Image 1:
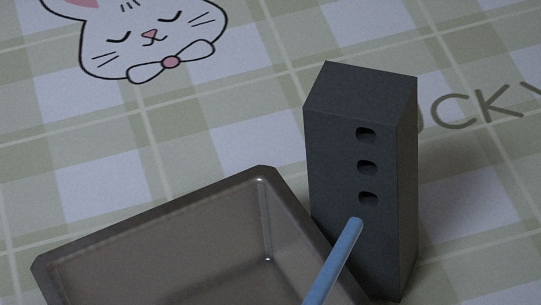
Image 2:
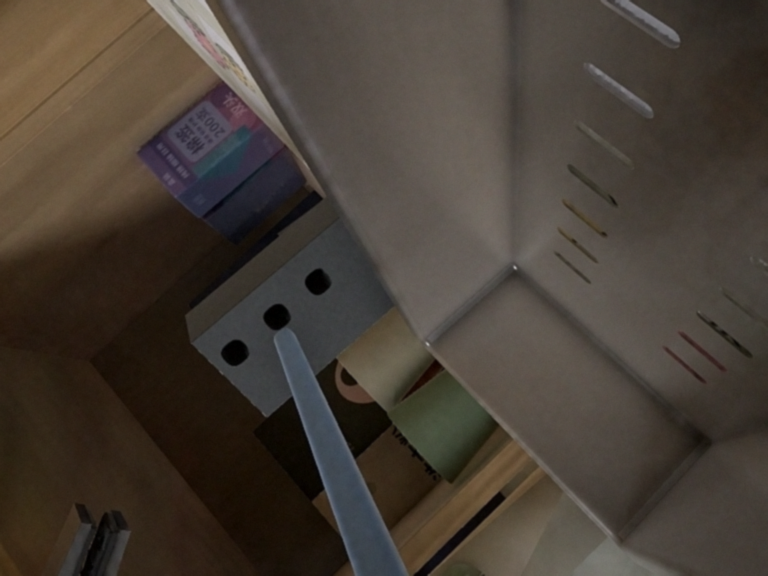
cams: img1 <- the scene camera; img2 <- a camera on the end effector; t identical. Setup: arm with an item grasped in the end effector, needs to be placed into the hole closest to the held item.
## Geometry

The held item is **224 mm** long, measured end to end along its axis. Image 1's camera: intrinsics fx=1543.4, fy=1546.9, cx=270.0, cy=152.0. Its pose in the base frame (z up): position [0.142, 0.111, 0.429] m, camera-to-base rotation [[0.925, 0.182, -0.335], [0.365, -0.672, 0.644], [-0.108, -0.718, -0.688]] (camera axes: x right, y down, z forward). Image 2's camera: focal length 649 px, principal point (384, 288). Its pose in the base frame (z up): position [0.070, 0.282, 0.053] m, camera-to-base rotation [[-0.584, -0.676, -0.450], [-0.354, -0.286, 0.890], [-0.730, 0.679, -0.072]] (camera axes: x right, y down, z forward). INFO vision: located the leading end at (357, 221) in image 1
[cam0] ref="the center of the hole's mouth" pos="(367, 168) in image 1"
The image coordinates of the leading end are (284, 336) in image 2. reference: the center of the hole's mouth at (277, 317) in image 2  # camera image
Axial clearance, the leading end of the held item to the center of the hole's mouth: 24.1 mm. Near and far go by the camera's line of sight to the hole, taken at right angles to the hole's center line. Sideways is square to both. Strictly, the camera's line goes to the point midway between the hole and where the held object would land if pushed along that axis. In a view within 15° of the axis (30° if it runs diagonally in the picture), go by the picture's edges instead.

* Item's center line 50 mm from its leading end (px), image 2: (332, 455)
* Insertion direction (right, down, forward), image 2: [-0.34, -0.27, 0.90]
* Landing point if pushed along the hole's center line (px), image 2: (266, 307)
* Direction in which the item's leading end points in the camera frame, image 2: [-0.31, -0.35, 0.89]
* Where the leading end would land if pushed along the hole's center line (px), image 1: (379, 169)
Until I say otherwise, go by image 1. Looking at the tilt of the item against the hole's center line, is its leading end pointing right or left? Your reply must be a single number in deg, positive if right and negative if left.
4
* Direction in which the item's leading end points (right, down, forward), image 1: [0.38, -0.61, 0.69]
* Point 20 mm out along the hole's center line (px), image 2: (292, 341)
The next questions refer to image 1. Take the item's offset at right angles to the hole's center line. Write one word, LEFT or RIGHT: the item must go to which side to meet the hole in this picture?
LEFT
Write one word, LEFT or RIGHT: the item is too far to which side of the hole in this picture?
RIGHT
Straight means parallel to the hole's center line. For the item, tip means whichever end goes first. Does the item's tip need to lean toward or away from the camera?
It needs to lean toward the camera.
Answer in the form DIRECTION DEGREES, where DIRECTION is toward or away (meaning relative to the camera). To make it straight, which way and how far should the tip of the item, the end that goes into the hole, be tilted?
toward 3
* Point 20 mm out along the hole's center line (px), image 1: (349, 210)
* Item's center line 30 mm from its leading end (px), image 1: (323, 283)
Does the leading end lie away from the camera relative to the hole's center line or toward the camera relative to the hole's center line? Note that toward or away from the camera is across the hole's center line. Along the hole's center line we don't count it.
Toward
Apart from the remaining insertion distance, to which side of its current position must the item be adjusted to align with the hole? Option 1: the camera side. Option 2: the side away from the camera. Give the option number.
2
